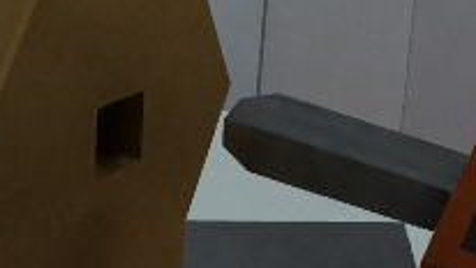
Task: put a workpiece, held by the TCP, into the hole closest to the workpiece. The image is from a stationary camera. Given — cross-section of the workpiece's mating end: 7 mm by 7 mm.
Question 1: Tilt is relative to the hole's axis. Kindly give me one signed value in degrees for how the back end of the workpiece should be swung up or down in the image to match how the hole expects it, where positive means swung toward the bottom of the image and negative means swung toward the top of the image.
-7°

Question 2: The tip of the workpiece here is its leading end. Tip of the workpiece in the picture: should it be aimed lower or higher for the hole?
lower

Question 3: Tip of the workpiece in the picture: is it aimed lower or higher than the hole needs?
higher

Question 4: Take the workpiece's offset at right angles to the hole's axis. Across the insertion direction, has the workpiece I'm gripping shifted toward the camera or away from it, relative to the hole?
It has shifted away from the camera.

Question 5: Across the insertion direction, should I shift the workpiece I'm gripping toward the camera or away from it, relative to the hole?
I should shift it toward the camera.

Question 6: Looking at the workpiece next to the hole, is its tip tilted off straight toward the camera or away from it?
Its tip is tilted off toward the camera.

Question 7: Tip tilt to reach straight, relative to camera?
7° away from the camera.

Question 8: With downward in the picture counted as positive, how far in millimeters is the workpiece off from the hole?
-3.8 mm

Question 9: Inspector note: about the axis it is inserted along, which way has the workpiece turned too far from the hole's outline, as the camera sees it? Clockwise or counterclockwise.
counterclockwise

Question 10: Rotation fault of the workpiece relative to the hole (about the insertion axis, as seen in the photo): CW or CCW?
CCW

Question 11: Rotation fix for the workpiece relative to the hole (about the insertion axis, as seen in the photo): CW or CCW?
CW
